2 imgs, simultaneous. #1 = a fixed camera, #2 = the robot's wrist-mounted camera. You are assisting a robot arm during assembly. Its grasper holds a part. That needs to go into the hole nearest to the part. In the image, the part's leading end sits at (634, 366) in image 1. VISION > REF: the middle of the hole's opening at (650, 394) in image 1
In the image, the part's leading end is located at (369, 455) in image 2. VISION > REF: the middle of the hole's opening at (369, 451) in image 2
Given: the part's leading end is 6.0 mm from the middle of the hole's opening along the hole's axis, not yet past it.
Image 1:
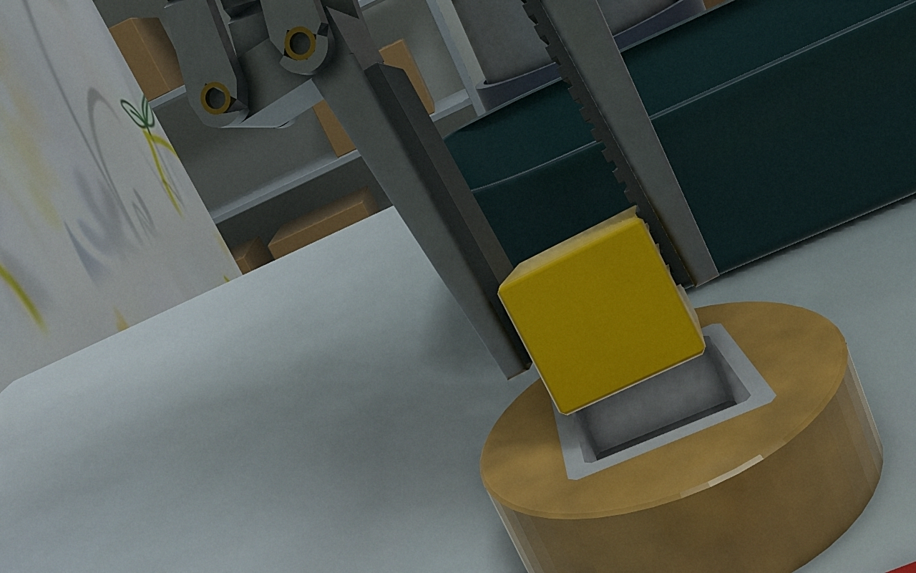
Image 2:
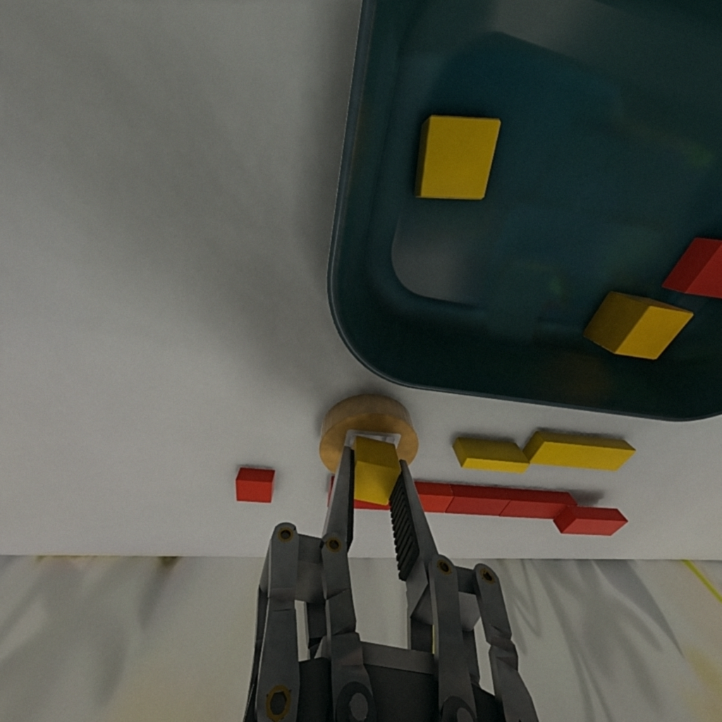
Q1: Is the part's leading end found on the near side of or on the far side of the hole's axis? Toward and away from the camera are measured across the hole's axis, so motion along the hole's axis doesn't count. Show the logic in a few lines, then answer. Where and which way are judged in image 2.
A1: Image 2: leading end at (369, 455), hole at (369, 451)
Image 1: leading end at (634, 366), hole at (650, 394)
Let g be the gap along the axis, d the offset away from image 2's camera, and s the offset to the right in image 2
s ≈ -0.1 mm
In image 2 it looks 3.1 mm out along the axis: 0.76 g + 0.65 d = 3.1
In image 1 it looks 6.2 mm out along the axis: 0.9 g - 0.42 d + 0.12 s = 6.2
Solving: g = 5.9 mm, d = -2.1 mm
So: Near side
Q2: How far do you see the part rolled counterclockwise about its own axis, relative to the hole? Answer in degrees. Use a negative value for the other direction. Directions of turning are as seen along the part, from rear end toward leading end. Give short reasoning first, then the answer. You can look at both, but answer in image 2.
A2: Across its leading end, its midline runs from (350, 451) to (388, 460)
Matched to the hole, that would run from (349, 453) to (389, 458)
So it's rolled about 6° clockwise
So: -6
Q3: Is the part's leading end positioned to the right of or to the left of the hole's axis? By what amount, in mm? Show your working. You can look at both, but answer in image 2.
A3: Leading end at (369, 455), hole at (369, 451)
Gap along the axis ≈ 6.0 mm
Pushed straight in, it lands at (369, 449)
Its miss has a component of 0.1 px left
Scale that way ≈ 1.36 px/mm
Offset = 0.1 / 1.36 = 0.1 mm
So: Left, 0.1 mm
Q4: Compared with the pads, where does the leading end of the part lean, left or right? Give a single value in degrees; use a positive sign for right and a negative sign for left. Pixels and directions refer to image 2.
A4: -2
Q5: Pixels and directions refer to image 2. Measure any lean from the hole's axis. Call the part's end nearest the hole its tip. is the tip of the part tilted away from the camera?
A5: yes
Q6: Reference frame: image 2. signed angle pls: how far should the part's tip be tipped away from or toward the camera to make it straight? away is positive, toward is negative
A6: -12°
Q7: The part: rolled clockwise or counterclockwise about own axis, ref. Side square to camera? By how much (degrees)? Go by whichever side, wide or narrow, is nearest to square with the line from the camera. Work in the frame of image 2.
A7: Clockwise, 21°
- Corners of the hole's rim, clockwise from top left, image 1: (566, 392), (707, 333), (753, 398), (585, 465)
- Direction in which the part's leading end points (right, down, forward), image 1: [0.46, 0.88, 0.06]
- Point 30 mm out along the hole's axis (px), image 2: (373, 488)
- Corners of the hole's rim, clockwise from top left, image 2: (351, 433), (395, 437), (385, 467), (344, 464)
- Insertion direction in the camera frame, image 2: [-0.06, -0.51, 0.86]
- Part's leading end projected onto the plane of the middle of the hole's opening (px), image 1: (645, 391)
